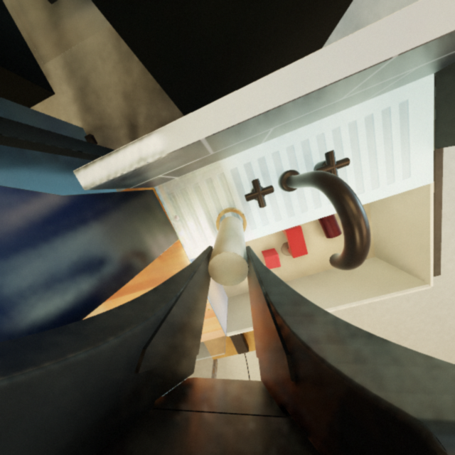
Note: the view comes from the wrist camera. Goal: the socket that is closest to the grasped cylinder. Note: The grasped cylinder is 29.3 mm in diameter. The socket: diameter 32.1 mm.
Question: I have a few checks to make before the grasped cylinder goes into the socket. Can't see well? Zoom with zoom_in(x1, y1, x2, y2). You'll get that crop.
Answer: zoom_in(170, 190, 270, 290)
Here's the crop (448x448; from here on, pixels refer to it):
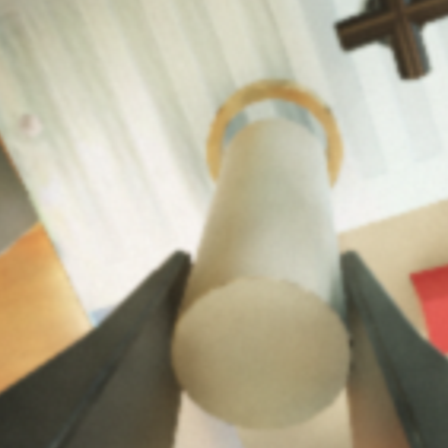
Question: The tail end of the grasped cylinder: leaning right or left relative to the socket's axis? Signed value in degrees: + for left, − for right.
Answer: 0
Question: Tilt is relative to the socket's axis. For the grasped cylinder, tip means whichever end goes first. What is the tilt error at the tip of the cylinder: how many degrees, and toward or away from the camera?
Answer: 4° toward the camera
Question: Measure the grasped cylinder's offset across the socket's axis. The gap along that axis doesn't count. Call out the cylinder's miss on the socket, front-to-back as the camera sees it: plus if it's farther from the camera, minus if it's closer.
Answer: +2 mm
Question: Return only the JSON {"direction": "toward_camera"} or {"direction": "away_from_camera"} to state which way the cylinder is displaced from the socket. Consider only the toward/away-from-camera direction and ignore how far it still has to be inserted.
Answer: {"direction": "away_from_camera"}
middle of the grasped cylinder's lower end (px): (274, 166)
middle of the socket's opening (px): (274, 154)
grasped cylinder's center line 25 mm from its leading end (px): (272, 201)
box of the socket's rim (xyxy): [220, 99, 329, 205]
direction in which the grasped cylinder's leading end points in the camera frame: [0.05, -0.35, 0.94]
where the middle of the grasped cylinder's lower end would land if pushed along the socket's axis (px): (274, 159)
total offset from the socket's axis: 2 mm
